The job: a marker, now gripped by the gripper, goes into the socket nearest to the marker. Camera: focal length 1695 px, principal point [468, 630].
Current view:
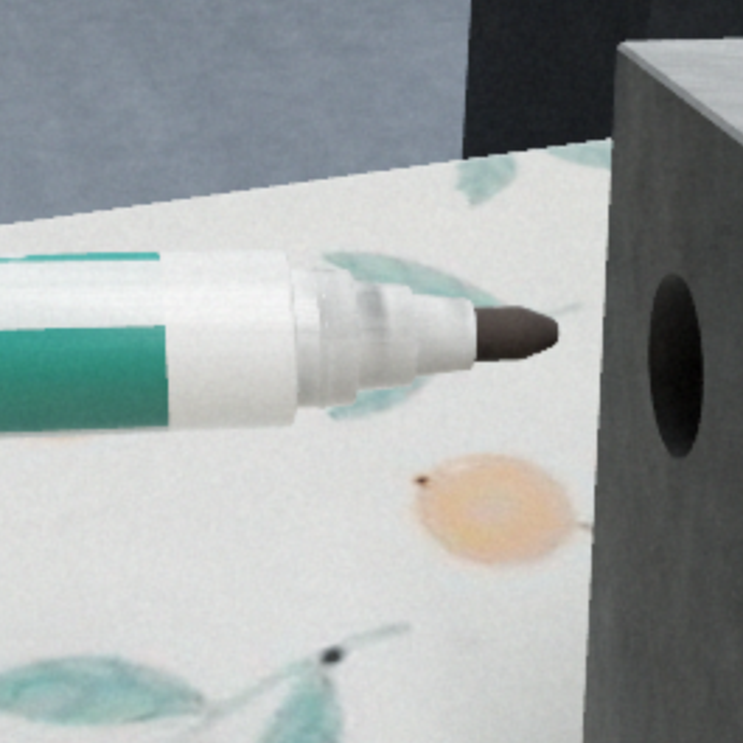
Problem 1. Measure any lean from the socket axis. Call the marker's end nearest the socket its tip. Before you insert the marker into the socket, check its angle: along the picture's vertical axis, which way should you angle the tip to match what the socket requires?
Up
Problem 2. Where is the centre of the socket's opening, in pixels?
[674, 366]
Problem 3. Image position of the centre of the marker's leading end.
[557, 332]
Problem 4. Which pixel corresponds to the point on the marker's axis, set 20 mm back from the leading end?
[349, 337]
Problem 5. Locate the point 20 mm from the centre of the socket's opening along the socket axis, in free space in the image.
[470, 379]
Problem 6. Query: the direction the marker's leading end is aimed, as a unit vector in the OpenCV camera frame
[0.98, -0.06, 0.19]
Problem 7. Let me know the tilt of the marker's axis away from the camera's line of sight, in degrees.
75.6 degrees
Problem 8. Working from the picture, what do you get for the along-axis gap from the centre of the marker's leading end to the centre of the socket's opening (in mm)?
11.2 mm
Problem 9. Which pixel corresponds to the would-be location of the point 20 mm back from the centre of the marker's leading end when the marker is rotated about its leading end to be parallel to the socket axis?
[348, 343]
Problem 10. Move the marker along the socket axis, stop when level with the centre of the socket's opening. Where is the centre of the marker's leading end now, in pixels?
[671, 325]
